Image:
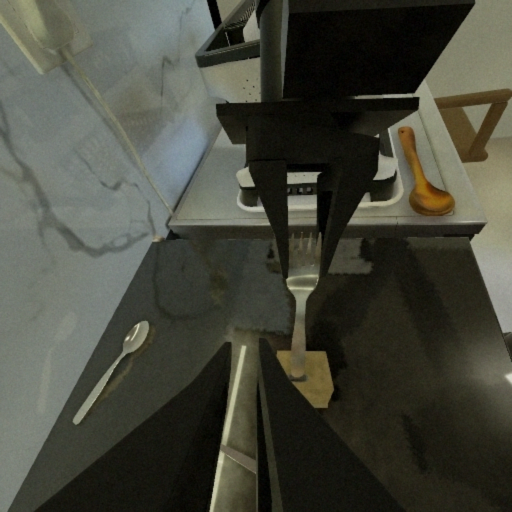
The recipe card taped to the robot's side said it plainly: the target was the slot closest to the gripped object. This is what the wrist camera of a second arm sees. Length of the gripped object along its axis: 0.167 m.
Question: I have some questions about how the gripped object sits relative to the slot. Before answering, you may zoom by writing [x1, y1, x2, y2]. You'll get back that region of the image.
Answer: [240, 320, 340, 420]
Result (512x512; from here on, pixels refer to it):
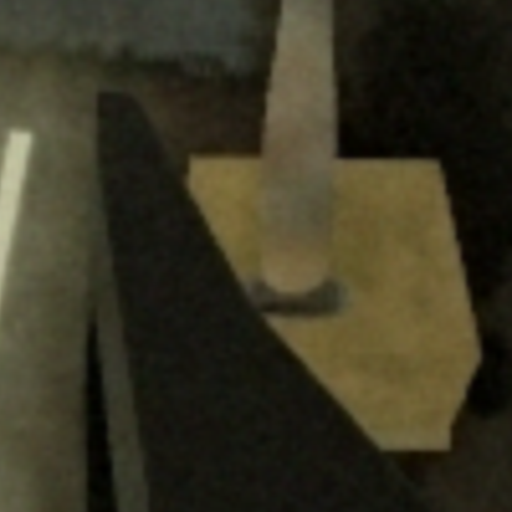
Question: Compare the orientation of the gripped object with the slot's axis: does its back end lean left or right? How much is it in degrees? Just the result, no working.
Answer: left, 4.1°
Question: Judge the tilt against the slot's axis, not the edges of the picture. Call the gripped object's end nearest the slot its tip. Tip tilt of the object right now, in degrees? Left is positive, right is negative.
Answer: -4.1°
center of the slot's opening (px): (294, 296)
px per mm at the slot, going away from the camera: 4.9
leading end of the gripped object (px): (293, 292)
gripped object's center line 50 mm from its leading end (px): (304, 143)
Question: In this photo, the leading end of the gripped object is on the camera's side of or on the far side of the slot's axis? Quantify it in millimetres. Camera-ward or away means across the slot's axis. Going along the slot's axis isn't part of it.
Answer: 0 mm
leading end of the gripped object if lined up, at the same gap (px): (295, 290)
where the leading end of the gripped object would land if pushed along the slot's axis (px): (292, 297)
